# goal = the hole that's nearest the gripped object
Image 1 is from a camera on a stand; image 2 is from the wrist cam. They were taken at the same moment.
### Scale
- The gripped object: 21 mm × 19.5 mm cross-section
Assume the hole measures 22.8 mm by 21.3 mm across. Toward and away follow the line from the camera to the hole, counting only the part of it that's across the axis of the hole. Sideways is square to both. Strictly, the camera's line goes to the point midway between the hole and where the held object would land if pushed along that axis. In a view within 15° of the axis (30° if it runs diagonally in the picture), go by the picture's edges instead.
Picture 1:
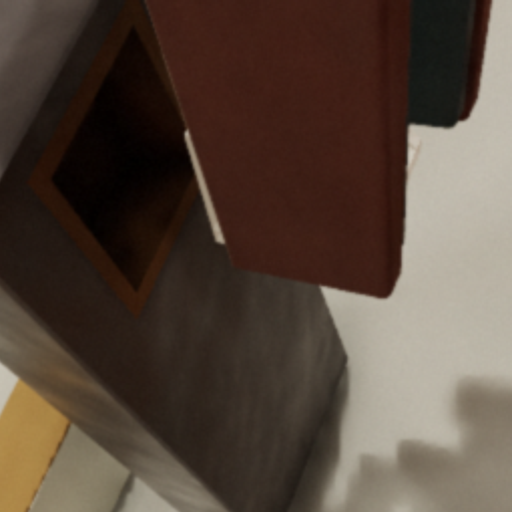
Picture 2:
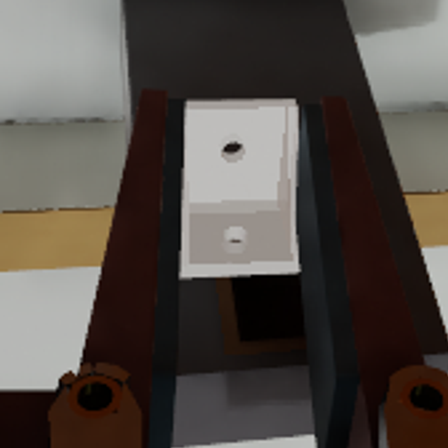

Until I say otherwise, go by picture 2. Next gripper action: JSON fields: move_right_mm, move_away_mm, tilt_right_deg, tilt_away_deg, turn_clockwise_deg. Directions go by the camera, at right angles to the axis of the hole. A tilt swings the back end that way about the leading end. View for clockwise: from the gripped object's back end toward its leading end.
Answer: {"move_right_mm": 12.2, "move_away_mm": -2.0, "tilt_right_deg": 2, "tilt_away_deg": -11, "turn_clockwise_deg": -1}
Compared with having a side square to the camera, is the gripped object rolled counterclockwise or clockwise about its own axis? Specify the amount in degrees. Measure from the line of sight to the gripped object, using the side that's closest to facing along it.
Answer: 10° counterclockwise
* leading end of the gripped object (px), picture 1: (233, 129)
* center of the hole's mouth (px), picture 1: (135, 168)
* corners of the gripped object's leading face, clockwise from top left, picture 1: (254, 1), (273, 125), (216, 241), (184, 135)
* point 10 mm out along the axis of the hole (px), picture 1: (201, 171)
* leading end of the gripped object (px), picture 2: (232, 238)
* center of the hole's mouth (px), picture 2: (296, 286)
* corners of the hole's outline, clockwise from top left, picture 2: (225, 242), (347, 235), (371, 331), (239, 341)
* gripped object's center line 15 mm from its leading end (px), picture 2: (239, 166)
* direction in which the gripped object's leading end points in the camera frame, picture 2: [-0.11, 0.90, 0.42]
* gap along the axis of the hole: 8 mm
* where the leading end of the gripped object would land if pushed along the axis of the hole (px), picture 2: (229, 267)
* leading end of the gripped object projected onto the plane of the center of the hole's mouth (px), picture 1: (185, 129)
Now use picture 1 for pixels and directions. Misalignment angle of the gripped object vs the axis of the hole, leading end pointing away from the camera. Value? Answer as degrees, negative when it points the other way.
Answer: -7
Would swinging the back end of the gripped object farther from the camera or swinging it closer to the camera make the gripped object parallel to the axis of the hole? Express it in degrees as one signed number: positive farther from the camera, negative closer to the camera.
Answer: -7
